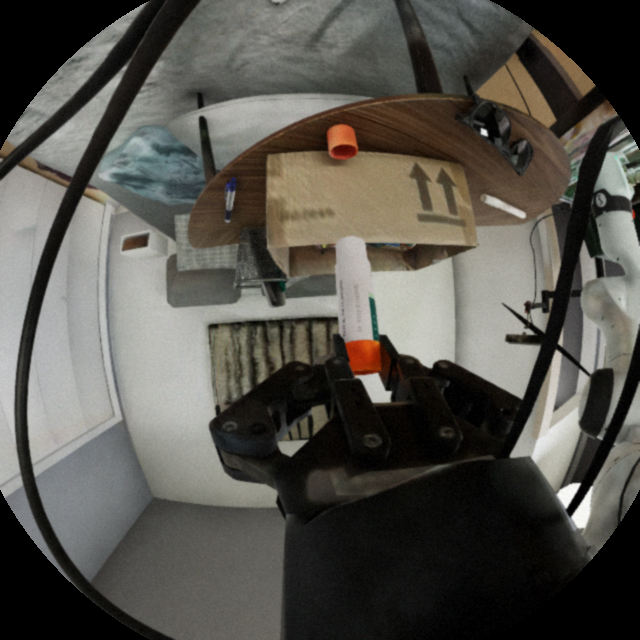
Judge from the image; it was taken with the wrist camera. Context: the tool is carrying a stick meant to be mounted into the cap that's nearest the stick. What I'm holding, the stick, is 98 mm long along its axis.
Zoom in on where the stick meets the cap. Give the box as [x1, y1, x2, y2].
[210, 90, 520, 400]
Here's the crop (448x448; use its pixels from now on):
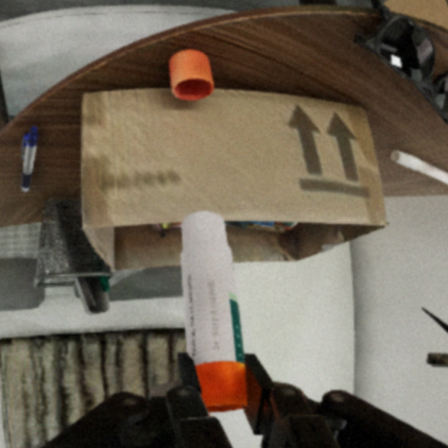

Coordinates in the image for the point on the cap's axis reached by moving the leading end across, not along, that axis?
[209, 225]

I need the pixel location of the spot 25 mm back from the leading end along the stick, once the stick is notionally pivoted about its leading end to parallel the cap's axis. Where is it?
[206, 269]

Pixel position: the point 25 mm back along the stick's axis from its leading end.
[207, 263]

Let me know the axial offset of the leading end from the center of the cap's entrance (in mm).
92.4

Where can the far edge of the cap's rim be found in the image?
[194, 99]

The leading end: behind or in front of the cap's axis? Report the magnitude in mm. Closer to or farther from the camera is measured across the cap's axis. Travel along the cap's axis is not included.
4.2 mm in front

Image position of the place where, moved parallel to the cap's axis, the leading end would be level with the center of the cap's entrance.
[186, 86]

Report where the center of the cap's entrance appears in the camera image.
[193, 89]

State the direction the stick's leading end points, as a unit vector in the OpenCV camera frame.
[-0.03, -0.94, 0.34]

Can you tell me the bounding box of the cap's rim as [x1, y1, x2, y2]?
[173, 78, 212, 99]

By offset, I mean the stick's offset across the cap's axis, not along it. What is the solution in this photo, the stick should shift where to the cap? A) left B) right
B

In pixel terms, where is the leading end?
[202, 224]

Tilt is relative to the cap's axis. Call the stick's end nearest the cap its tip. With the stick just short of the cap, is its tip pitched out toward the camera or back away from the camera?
Back away from the camera

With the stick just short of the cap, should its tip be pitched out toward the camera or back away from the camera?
Out toward the camera
